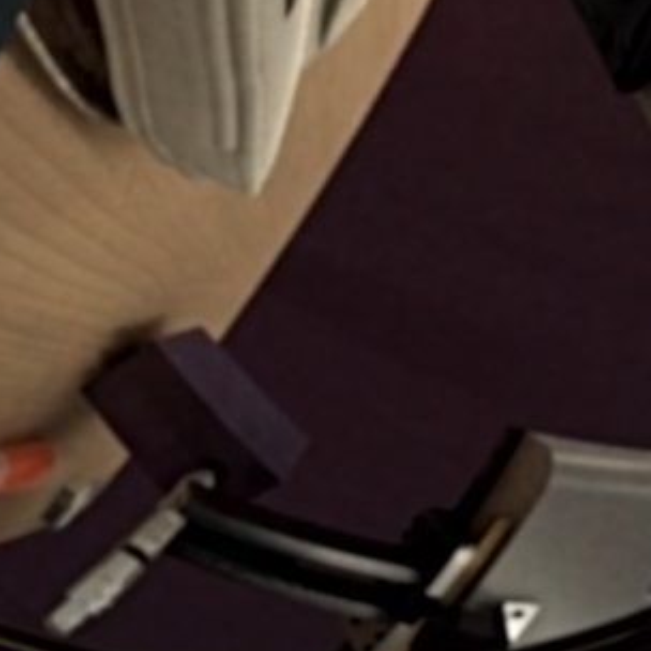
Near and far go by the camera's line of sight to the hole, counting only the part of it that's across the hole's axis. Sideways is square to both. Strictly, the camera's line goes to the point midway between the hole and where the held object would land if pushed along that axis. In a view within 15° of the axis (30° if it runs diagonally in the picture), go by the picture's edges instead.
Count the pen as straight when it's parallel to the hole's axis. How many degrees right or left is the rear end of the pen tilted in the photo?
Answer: 2° right.

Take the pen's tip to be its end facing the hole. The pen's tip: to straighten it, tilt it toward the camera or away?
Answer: Toward, by 5°.

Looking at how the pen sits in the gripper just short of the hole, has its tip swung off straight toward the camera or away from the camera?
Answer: Its tip has swung 5° away from the camera.

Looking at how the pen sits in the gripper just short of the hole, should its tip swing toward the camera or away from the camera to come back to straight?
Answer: Its tip should swing 5° toward the camera.
